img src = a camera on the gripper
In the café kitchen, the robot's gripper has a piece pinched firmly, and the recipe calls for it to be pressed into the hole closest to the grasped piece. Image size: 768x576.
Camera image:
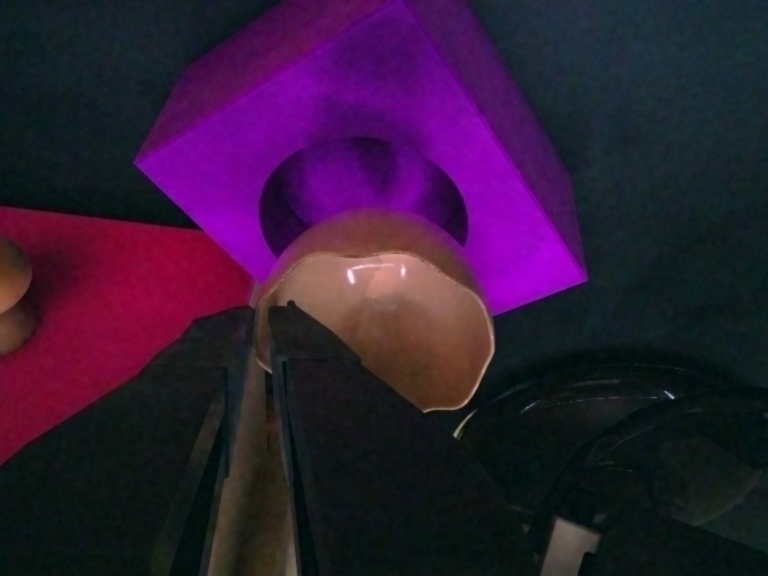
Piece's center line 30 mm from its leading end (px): [371, 350]
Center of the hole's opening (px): [363, 226]
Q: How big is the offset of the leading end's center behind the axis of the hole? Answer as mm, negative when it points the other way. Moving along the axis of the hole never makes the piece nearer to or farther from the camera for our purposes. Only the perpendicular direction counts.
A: 4.3
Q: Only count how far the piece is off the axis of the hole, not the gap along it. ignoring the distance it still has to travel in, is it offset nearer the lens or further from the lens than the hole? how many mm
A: further from the lens, 4.3 mm
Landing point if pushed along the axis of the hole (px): [384, 244]
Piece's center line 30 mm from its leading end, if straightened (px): [371, 358]
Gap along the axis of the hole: 2.2 mm
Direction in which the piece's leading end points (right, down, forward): [0.07, -0.64, 0.76]
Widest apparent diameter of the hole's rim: 210 px
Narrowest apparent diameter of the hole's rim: 161 px
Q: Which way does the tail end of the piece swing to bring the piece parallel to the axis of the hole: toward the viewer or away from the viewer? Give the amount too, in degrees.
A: Away, 5 degrees
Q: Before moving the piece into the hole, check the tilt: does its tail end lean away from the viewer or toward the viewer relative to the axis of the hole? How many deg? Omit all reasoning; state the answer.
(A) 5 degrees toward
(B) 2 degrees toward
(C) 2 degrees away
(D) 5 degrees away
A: A
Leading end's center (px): [383, 251]
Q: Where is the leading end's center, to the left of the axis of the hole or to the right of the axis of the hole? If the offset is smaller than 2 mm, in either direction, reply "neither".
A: Right
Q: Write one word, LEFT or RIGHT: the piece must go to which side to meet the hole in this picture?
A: LEFT
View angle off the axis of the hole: 40 degrees
